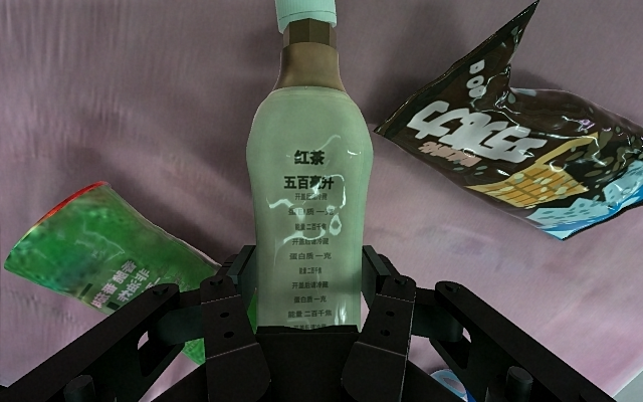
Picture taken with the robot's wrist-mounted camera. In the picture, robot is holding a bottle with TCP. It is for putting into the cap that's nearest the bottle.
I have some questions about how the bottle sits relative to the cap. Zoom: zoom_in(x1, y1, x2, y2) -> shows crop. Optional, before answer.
zoom_in(190, 0, 480, 290)
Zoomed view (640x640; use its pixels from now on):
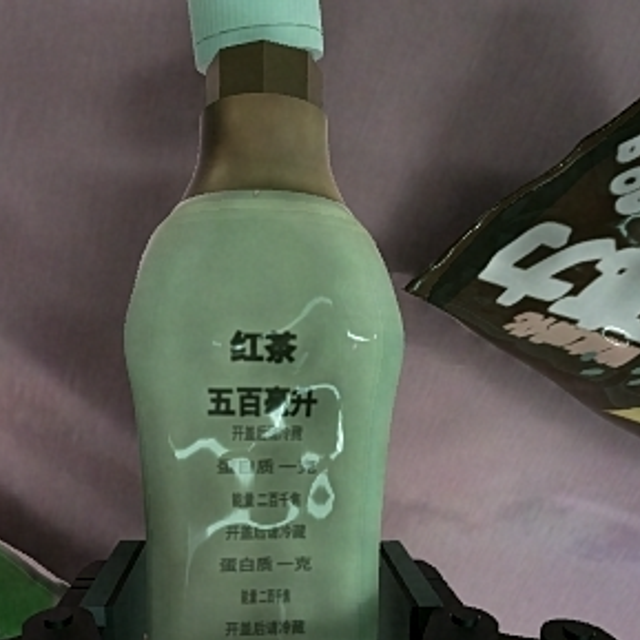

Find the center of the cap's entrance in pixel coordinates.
(260, 63)

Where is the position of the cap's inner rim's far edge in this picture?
(261, 74)

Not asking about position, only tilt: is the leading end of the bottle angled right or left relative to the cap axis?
Right

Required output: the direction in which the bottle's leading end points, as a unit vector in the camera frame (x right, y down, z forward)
[0.01, -0.99, -0.11]

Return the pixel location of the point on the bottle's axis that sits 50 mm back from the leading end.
(262, 301)

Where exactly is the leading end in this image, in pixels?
(264, 71)

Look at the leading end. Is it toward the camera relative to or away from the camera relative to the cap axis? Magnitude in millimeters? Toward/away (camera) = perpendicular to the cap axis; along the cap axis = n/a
Can't tell exactly from this view: probably between 19.0 mm toward and 7.0 mm toward. I'd look again from closer, or from another side.

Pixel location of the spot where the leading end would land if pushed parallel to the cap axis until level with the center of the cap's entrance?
(261, 46)

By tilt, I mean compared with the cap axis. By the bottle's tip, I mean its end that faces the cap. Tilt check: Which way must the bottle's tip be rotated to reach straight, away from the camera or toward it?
The tip must be rotated 16° toward the camera.

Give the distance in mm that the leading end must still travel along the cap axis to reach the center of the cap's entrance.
4.7 mm

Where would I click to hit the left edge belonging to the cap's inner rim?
(204, 69)

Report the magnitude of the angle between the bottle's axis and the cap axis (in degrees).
17°

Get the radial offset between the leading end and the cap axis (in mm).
16.7 mm
